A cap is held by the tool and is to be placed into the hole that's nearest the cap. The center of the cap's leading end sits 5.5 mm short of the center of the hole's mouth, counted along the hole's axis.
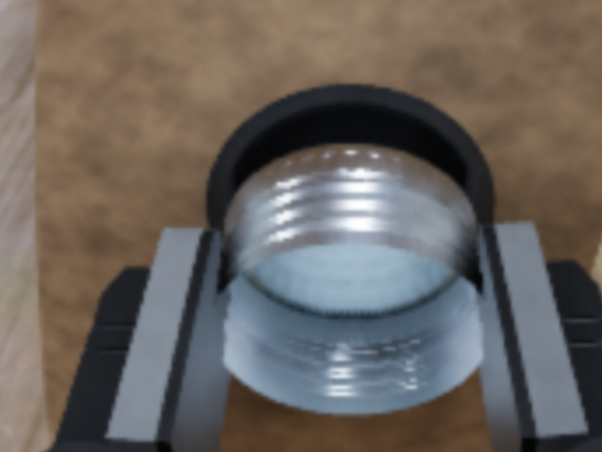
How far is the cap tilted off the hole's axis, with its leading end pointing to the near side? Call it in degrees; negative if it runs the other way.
+10
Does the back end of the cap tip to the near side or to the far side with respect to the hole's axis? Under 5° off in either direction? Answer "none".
far side
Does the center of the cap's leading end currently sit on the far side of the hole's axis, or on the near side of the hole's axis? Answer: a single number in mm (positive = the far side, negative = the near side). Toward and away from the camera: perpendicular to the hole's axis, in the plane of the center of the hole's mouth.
+0.1
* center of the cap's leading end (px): (351, 235)
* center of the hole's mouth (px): (350, 212)
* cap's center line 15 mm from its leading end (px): (351, 317)
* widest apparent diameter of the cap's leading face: 251 px
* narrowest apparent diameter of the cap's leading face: 174 px
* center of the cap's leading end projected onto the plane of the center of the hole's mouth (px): (350, 213)
